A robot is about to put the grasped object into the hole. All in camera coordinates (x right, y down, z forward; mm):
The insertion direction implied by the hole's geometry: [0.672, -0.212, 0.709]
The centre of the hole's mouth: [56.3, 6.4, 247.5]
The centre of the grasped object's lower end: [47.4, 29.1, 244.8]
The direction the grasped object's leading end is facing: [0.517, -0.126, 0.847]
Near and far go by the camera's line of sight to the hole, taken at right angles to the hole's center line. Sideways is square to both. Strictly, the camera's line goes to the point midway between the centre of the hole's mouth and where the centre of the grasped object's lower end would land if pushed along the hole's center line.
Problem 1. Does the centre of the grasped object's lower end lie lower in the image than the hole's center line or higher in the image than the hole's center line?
lower

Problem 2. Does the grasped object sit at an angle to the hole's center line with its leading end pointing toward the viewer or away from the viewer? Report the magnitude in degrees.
away, 13 deg

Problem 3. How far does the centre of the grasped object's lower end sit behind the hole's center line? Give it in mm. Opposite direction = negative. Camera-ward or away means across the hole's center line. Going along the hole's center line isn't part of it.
+12.9
